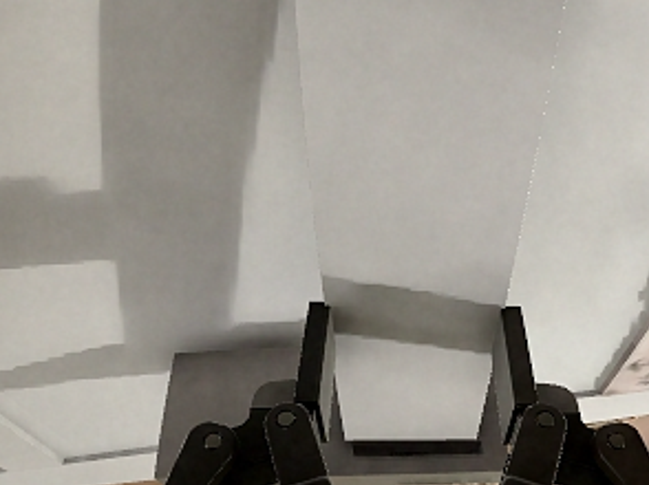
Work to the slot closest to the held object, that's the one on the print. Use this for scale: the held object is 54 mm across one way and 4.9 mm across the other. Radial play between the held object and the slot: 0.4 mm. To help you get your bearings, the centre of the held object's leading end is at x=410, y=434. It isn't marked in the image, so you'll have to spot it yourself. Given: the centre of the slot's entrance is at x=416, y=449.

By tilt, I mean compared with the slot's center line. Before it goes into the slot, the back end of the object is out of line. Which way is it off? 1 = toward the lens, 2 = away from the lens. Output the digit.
2
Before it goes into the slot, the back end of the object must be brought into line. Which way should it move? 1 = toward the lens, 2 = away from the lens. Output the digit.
1
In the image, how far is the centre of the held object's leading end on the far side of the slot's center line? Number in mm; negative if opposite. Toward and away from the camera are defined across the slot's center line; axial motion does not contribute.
5
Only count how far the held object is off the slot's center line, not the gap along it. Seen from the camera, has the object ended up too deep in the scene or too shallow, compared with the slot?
Too deep
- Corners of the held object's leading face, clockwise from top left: x=345, y=429, x=475, y=429, x=476, y=439, x=345, y=439
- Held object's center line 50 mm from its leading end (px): x=413, y=355
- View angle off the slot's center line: 21 degrees
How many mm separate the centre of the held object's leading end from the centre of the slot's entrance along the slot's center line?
Unclear from this far: probably 0 to 16 mm. A closer look would settle it.
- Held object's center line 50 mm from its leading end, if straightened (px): x=412, y=376
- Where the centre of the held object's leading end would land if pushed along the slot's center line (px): x=410, y=438
